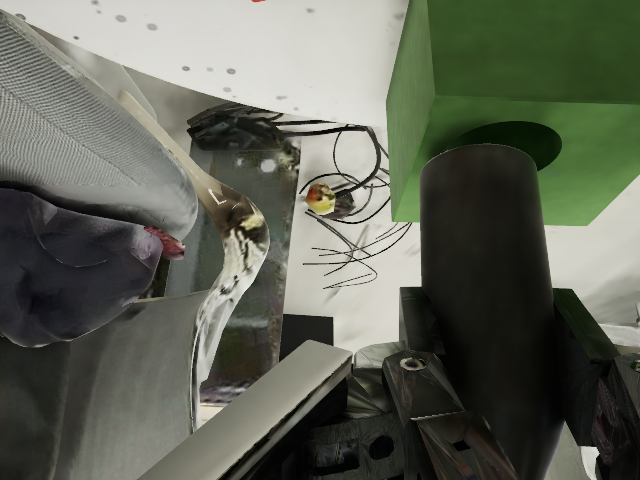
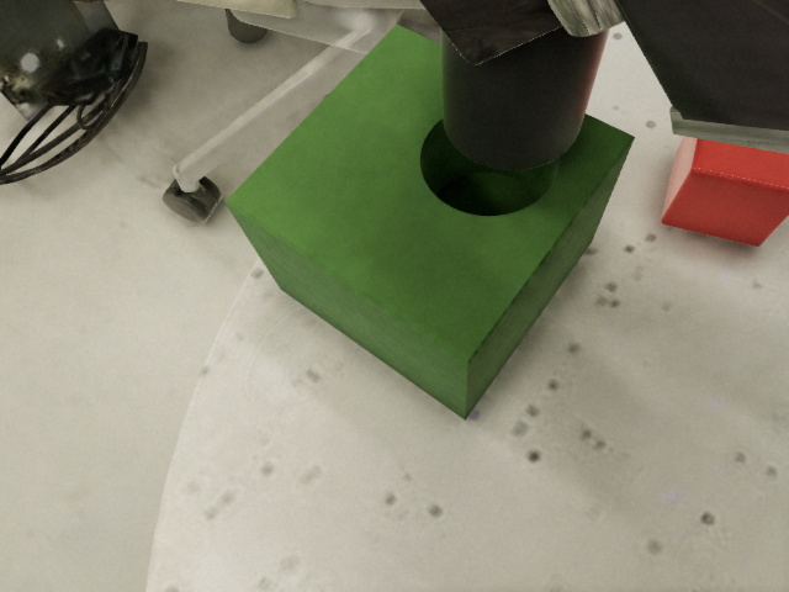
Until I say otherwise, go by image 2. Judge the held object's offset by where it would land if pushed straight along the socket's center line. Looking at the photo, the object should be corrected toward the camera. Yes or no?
Yes
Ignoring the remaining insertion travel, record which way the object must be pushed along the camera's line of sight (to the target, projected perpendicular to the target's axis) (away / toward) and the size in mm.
Toward, 6 mm
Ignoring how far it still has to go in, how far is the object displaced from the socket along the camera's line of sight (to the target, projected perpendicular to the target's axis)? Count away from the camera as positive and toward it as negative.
+6 mm
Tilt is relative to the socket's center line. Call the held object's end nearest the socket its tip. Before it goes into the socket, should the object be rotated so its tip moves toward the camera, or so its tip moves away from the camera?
It should be rotated so its tip moves away from the camera.
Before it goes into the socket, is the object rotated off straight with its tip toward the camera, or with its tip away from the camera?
It's rotated with its tip toward the camera.
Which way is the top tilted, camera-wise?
Away from the camera.
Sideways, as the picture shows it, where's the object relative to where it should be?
Too far right
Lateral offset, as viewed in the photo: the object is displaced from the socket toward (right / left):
Right
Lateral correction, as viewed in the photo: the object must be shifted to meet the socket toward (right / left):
Left
